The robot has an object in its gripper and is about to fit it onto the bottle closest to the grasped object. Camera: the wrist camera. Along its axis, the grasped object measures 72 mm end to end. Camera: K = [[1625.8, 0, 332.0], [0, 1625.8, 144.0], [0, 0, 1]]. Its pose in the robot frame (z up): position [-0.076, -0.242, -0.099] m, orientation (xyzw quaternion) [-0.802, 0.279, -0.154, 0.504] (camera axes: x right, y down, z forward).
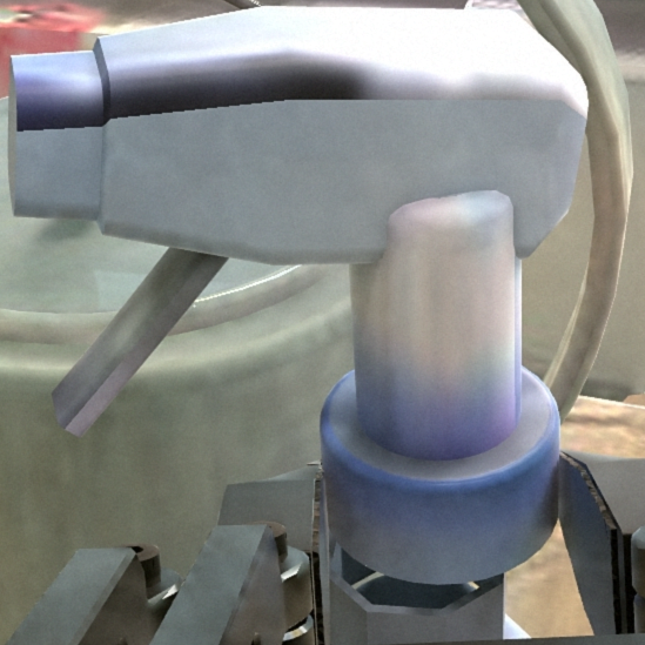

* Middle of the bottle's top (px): (414, 551)
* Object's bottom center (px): (441, 503)
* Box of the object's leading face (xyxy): [325, 432, 558, 584]
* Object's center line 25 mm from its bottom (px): (437, 353)
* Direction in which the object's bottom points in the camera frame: [0.05, 0.89, 0.45]
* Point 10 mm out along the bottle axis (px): (413, 493)
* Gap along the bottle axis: 6.4 mm
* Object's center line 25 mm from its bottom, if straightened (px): (440, 352)
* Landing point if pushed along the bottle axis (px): (441, 540)
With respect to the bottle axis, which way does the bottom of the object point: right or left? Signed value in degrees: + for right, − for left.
1.0
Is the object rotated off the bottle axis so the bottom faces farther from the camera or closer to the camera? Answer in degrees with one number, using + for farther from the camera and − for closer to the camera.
0.7
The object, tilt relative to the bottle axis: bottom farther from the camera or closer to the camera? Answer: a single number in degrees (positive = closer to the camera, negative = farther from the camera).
-0.7
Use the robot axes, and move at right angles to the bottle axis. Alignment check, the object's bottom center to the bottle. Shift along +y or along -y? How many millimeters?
0.5 mm +y
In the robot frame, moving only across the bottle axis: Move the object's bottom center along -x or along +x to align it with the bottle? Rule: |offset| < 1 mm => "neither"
-x
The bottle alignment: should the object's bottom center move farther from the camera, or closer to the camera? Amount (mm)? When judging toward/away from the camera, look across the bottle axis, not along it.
2.4 mm closer
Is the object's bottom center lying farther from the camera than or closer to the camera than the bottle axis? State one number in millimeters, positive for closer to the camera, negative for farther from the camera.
-2.4
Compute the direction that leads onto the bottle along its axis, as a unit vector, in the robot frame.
[0.00, 0.00, -1.00]
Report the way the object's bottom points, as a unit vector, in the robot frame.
[0.02, 0.00, -1.00]
